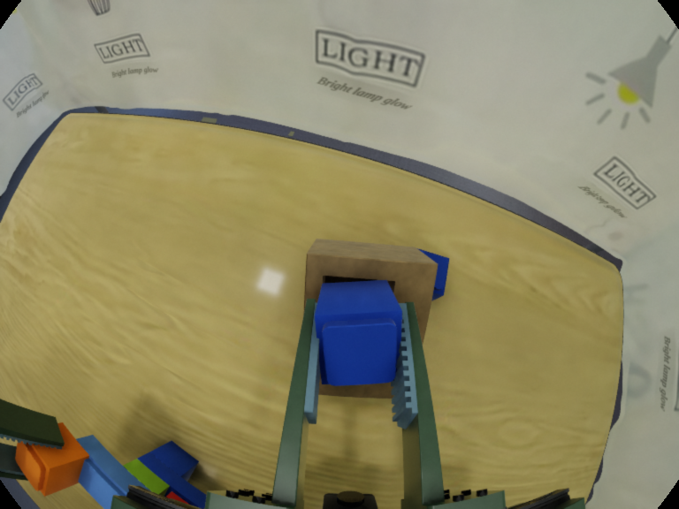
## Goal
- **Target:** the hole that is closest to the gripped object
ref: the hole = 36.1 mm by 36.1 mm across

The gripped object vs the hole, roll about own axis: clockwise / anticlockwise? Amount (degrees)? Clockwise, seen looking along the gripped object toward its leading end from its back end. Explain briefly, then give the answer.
Across its leading end, its midline runs from (324, 312) to (387, 309)
Matched to the hole, that would run from (324, 308) to (386, 313)
So it's rolled about 8° anticlockwise
=> 8° anticlockwise
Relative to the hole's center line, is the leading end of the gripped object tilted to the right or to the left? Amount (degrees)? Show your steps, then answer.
Leading end at (355, 311)
30 mm back along its center line: (358, 340)
If it were straight, that would be at (358, 340)
The difference has a component of 0.3 px to the right
At about 2.45 px/mm, that's 0.3 / 2.45 = 0.1 mm
Its back end leans asin(0.1 / 30) = 0° that way
=> 0°
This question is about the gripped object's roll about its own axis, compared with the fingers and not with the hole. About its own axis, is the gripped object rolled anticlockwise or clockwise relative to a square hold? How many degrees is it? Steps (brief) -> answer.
Across its leading end, its midline runs from (324, 312) to (387, 309)
Square in the fingers, that would run from (324, 310) to (386, 312)
So it's rolled about 6° anticlockwise
=> 6° anticlockwise
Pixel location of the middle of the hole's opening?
(355, 311)
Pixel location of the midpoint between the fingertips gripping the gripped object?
(358, 318)
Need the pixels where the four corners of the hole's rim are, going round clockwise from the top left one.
(322, 275), (395, 281), (385, 344), (318, 339)
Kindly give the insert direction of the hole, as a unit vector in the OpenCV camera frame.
[0.02, -0.20, 0.98]
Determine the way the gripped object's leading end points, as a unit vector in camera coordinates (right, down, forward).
[0.01, -0.20, 0.98]
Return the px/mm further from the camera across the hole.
1.8
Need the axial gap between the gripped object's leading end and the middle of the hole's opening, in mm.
0.7
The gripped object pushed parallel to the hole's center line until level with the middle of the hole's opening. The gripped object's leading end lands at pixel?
(355, 310)
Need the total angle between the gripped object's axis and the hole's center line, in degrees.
0
